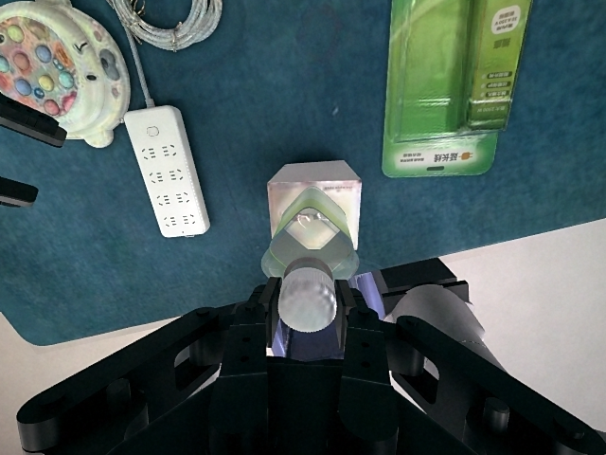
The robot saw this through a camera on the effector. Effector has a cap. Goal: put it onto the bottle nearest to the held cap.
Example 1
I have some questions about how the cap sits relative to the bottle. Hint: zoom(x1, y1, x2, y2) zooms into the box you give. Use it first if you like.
zoom(260, 250, 370, 360)
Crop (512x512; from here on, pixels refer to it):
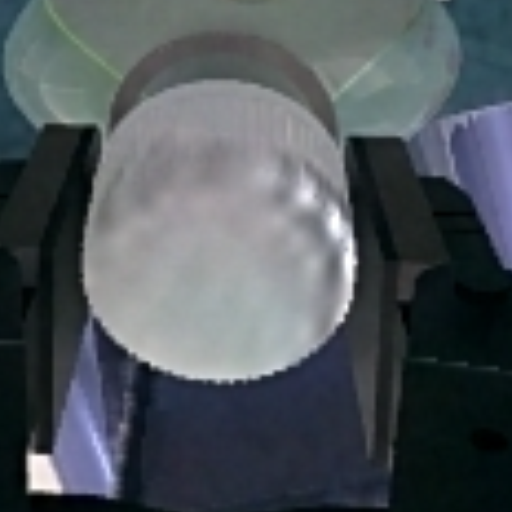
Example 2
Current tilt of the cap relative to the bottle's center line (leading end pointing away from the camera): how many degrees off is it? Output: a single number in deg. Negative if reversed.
-2
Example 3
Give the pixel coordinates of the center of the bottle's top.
[222, 139]
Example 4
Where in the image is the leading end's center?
[221, 188]
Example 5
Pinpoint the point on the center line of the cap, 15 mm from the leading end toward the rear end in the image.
[218, 264]
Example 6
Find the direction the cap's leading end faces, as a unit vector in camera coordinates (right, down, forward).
[0.04, -0.36, 0.93]
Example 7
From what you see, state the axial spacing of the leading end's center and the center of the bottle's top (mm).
12.7 mm
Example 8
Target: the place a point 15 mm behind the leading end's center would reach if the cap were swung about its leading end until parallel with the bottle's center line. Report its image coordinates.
[215, 261]
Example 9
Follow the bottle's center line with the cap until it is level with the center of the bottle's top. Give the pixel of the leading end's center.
[225, 136]
